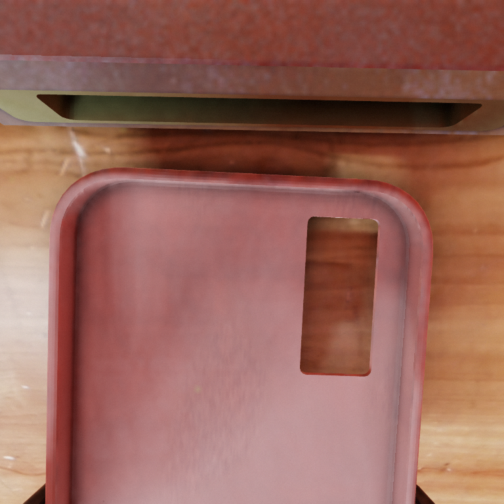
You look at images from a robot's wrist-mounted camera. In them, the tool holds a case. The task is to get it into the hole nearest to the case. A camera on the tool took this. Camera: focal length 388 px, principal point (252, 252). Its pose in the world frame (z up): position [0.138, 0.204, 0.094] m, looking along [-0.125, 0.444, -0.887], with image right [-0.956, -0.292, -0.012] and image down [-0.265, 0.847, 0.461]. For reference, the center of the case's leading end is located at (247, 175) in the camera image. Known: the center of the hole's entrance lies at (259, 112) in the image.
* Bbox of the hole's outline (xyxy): [32, 93, 486, 127]

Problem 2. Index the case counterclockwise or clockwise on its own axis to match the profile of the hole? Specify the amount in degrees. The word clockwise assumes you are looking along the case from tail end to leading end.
1° counterclockwise

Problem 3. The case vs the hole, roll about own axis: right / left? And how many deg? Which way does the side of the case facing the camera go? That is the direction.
1° right

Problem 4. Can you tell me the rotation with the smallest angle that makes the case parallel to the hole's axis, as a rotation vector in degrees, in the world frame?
[5, 1, 1]

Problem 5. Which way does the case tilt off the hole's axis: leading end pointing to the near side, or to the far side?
Near side

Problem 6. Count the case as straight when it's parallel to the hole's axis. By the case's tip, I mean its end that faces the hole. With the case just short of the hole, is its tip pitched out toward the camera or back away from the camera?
Out toward the camera

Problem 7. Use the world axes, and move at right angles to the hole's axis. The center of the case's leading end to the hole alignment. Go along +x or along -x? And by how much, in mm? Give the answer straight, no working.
0.8 mm -x

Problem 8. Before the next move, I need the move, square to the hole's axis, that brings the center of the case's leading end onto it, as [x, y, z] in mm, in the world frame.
[-0.8, -5.1, 8.3]

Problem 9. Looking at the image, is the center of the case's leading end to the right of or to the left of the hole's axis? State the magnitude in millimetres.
2.2 mm left

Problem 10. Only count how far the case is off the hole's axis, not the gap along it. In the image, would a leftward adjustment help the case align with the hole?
No
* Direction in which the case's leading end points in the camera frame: [0.05, -1.00, -0.06]

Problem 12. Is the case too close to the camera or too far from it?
Too far

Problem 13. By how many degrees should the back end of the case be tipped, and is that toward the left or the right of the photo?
2°, toward the right.
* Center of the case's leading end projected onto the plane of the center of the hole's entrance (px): (247, 130)
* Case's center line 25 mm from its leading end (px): (241, 297)
